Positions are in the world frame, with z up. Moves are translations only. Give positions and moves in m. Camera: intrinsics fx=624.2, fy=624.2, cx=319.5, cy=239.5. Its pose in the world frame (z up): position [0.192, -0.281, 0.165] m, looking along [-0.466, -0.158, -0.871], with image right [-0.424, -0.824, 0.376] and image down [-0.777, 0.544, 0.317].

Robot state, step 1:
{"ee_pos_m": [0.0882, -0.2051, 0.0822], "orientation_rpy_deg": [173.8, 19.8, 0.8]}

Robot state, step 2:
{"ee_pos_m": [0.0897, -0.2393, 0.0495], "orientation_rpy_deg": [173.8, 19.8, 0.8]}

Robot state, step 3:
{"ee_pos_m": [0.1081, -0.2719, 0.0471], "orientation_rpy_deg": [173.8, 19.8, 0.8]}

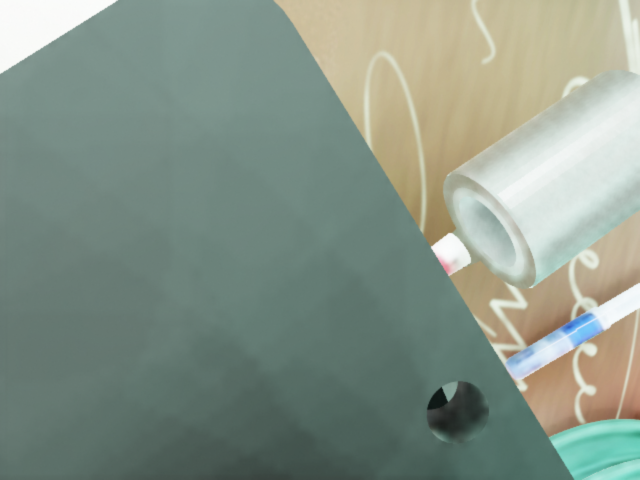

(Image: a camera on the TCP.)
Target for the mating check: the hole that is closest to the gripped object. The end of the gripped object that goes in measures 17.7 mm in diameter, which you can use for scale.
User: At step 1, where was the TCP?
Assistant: [0.0882, -0.2051, 0.0822]
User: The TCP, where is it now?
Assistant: [0.1081, -0.2719, 0.0471]
